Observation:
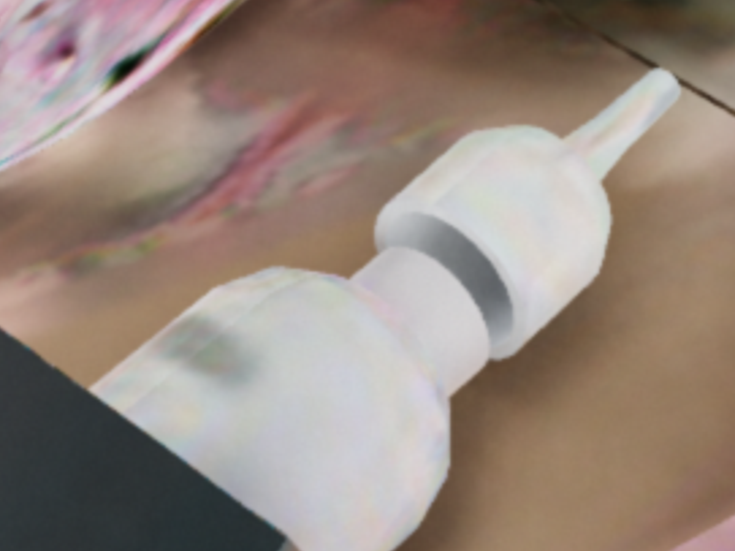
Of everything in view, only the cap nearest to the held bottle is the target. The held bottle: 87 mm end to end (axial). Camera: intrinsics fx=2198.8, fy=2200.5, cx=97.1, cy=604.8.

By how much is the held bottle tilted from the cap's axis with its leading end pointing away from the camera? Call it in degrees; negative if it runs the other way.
1

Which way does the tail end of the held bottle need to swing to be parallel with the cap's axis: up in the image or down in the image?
down

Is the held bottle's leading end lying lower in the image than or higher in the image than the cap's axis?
lower

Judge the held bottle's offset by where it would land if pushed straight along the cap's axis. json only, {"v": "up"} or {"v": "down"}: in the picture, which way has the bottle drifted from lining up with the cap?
{"v": "down"}

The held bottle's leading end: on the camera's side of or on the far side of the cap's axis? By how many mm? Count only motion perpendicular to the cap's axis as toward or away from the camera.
far side, 1.3 mm

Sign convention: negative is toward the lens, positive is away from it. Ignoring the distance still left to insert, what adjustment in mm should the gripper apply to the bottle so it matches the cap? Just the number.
-1.3
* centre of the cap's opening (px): (448, 280)
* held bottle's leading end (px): (430, 311)
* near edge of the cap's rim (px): (481, 250)
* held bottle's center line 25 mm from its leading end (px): (258, 456)
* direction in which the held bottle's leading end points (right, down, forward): [0.72, -0.61, 0.33]
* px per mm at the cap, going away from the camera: 5.1
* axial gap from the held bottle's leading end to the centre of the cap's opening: 3.1 mm
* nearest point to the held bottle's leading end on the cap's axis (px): (428, 299)
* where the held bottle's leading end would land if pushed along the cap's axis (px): (451, 292)
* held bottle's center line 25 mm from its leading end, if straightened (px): (262, 464)
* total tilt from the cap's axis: 2 deg
